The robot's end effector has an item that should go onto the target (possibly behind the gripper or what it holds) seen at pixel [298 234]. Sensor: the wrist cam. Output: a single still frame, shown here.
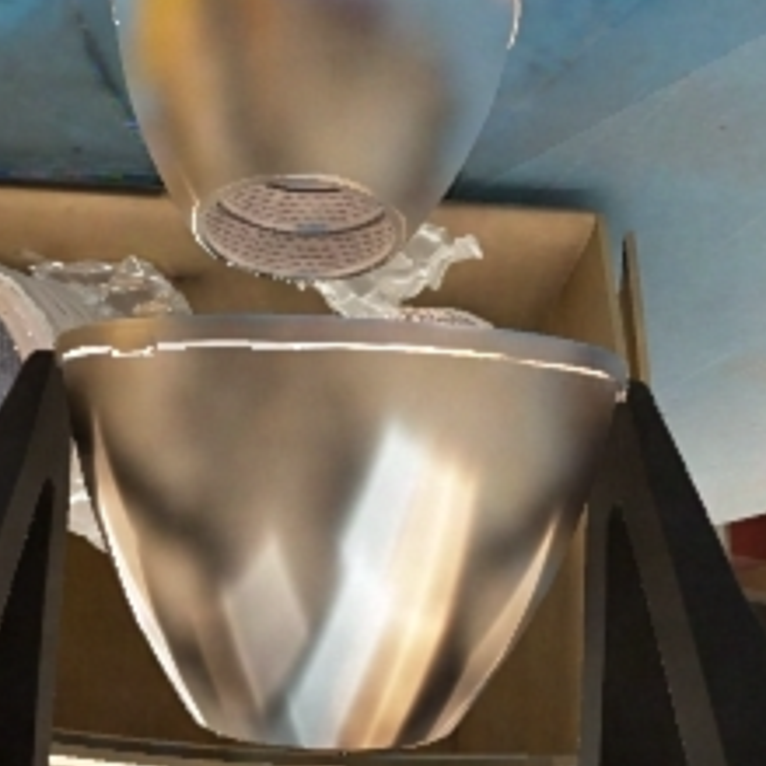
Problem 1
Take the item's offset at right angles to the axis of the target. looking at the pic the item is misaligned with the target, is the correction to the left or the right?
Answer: to the left

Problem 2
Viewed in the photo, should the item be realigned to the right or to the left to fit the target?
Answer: Left

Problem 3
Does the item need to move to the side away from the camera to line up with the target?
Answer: Yes

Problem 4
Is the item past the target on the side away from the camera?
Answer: No

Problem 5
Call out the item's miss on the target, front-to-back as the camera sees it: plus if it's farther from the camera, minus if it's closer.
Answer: -12.2 mm

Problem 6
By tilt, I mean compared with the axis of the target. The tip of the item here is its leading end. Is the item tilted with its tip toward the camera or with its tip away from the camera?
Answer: It's tilted 14° with its tip toward the camera.

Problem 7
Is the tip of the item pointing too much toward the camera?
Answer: Yes
